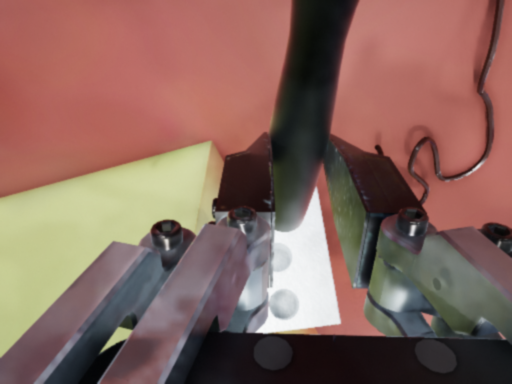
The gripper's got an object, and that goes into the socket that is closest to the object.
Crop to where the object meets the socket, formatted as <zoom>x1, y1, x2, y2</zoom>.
<zoom>200, 110, 380, 290</zoom>
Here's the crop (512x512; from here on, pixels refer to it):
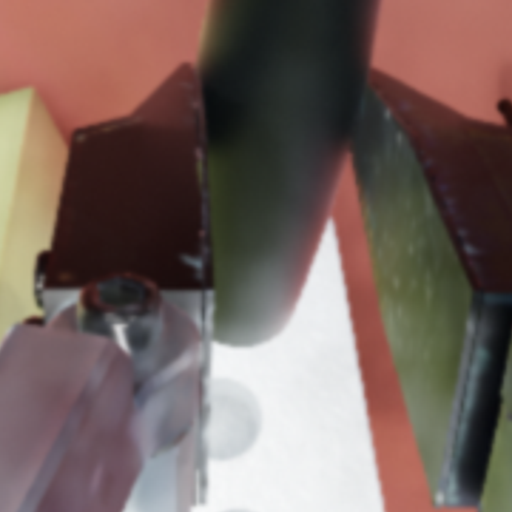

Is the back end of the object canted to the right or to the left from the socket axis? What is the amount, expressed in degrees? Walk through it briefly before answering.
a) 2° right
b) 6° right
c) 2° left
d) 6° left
Leading end at (238, 294)
50 mm back along its center line: (264, 150)
If it were straight, that would be at (249, 201)
The difference has a component of 16.3 px to the right
At about 7.99 px/mm, that's 16.3 / 7.99 = 2.0 mm
Its back end leans asin(2.0 / 50) = 2° that way, so its leading end points to the left
Final answer: a

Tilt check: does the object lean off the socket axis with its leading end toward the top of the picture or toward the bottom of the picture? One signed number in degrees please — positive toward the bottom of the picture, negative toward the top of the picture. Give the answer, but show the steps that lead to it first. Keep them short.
Leading end at (238, 294)
50 mm back along its center line: (264, 150)
If it were straight, that would be at (249, 201)
The difference has a component of 51.8 px toward the top of the picture
At about 7.53 px/mm, that's 51.8 / 7.53 = 6.9 mm
Its back end leans asin(6.9 / 50) = 8° that way, so its leading end points toward the bottom of the picture
Final answer: 8

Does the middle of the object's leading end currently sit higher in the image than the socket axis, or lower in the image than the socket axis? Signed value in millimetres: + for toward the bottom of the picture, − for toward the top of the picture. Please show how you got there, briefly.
Leading end at (238, 294), socket at (220, 418)
Gap along the axis ≈ 106.9 mm
Pushed straight in, it lands at (227, 388)
Its miss has a component of 30.4 px toward the top of the picture
Scale that way ≈ 3.84 px/mm
Offset = 30.4 / 3.84 = 7.9 mm
Final answer: -7.9

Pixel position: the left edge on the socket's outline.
(179, 418)

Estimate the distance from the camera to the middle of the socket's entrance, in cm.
28.8 cm

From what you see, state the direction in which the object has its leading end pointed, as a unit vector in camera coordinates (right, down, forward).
[0.00, 0.41, 0.91]
